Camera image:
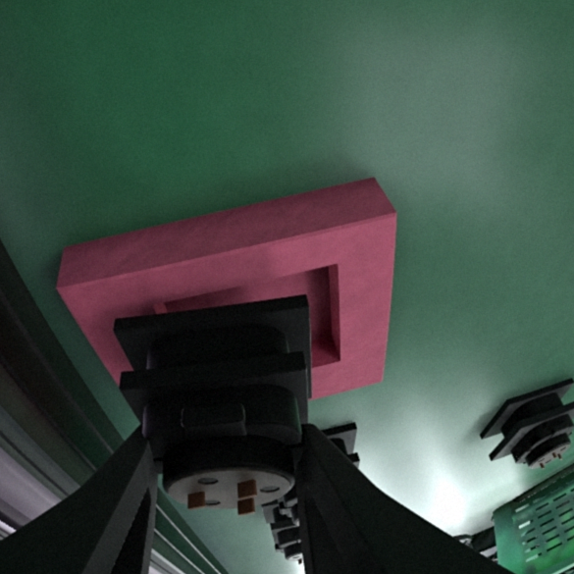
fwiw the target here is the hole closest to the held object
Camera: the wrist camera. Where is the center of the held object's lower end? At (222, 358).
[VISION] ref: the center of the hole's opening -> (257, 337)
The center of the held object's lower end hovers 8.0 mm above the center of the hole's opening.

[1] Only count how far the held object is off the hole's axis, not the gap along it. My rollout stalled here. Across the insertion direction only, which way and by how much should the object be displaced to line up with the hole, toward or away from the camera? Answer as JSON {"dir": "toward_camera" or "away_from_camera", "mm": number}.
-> {"dir": "away_from_camera", "mm": 4.5}

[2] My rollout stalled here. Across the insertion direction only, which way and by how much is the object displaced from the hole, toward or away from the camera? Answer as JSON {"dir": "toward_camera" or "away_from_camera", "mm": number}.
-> {"dir": "toward_camera", "mm": 4.5}
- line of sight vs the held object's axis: 55 deg
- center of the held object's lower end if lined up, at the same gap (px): (262, 361)
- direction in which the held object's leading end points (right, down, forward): [-0.05, -0.63, 0.78]
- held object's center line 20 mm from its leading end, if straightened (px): (232, 427)
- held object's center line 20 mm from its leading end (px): (226, 428)

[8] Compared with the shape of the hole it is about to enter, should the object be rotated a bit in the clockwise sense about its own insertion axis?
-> No

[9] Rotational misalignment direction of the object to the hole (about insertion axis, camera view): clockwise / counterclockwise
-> clockwise

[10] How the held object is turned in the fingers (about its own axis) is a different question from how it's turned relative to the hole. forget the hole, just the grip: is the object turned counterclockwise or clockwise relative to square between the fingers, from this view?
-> counterclockwise

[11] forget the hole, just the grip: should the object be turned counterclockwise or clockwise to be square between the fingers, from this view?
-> clockwise
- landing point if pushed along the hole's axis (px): (219, 334)

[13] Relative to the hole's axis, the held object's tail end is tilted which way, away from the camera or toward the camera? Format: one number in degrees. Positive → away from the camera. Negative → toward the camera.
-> 0

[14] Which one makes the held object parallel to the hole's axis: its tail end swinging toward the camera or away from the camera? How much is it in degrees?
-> 0 deg

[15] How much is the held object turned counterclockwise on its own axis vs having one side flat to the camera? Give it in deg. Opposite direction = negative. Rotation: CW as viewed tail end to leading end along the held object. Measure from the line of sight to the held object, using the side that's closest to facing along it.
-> 7

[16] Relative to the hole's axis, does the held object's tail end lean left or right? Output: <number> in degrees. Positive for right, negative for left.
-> -4

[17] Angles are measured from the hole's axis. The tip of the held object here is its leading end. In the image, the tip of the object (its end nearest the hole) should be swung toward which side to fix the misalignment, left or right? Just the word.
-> left
